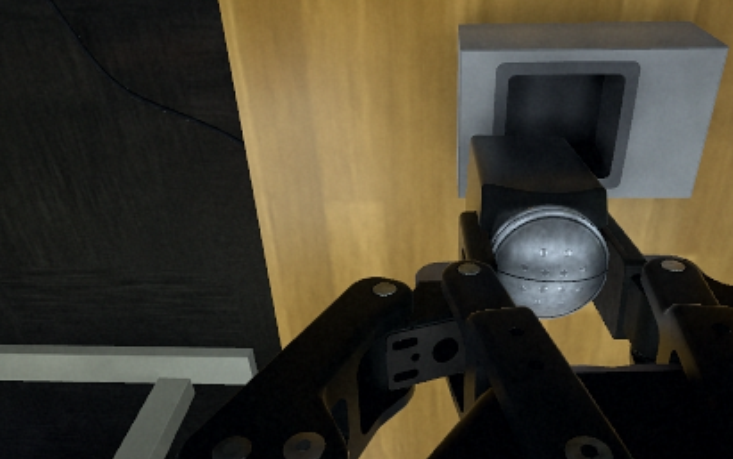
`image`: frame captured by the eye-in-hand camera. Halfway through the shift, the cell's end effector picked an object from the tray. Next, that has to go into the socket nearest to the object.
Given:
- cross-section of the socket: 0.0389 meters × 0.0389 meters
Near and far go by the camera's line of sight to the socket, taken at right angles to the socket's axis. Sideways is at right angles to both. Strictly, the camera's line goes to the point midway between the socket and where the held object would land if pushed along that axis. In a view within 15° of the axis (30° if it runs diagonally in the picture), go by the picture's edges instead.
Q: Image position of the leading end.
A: (513, 180)
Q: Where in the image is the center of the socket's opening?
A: (561, 129)
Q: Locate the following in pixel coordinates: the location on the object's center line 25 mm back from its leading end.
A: (524, 207)
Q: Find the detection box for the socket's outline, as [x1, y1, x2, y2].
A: [502, 73, 627, 179]
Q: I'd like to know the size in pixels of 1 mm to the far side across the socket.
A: 2.6
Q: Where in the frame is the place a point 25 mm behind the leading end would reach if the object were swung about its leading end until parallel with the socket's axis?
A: (521, 216)
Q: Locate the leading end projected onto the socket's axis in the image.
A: (564, 136)
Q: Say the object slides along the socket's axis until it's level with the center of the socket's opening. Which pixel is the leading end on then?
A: (512, 172)
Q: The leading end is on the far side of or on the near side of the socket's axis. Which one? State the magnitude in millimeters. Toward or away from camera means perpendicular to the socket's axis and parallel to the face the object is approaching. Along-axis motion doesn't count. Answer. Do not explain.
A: 10.4 mm to the far side
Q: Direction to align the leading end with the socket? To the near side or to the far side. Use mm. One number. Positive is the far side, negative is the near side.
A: -10.4
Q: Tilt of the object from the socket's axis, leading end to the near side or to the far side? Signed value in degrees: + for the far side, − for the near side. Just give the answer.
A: 6
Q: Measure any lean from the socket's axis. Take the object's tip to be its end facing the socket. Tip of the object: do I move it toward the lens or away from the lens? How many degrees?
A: Toward the lens, 6°
